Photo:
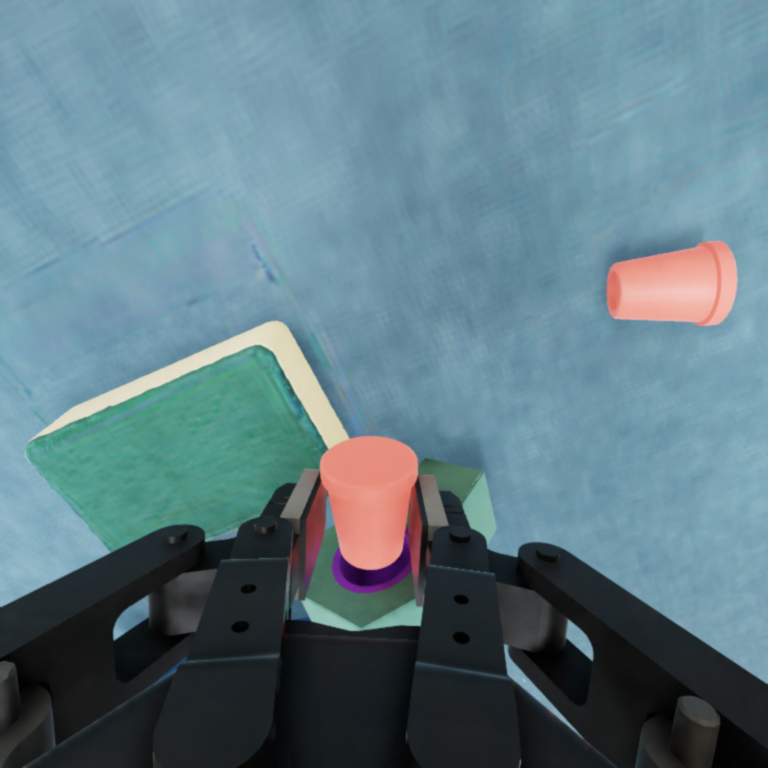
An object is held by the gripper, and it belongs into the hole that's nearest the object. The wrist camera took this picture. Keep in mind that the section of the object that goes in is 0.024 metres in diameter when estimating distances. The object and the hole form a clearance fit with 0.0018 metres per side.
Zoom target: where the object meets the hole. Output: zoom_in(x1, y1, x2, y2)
zoom_in(230, 380, 570, 720)
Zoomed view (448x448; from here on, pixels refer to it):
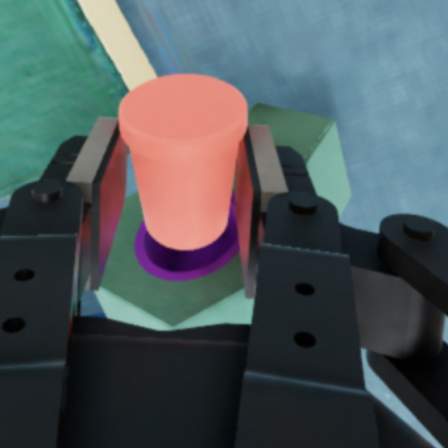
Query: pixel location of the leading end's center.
(186, 221)
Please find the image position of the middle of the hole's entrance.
(192, 230)
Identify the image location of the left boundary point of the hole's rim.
(144, 250)
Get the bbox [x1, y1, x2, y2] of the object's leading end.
[145, 193, 227, 252]
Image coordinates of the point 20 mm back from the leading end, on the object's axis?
(184, 154)
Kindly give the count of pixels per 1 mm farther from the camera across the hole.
2.6
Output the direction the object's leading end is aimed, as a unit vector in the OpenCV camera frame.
[0.01, 0.92, 0.40]
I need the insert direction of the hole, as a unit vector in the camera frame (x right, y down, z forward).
[0.26, 0.87, 0.41]
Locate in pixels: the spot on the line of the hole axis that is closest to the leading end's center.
(177, 191)
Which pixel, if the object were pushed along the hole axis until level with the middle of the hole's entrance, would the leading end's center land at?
(201, 261)
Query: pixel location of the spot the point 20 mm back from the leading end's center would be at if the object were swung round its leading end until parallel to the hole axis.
(163, 158)
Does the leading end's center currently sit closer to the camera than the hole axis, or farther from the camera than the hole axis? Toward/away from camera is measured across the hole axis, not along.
closer
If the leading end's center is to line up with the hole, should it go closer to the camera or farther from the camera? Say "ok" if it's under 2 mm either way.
farther
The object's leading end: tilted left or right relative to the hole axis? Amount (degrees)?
14 degrees left
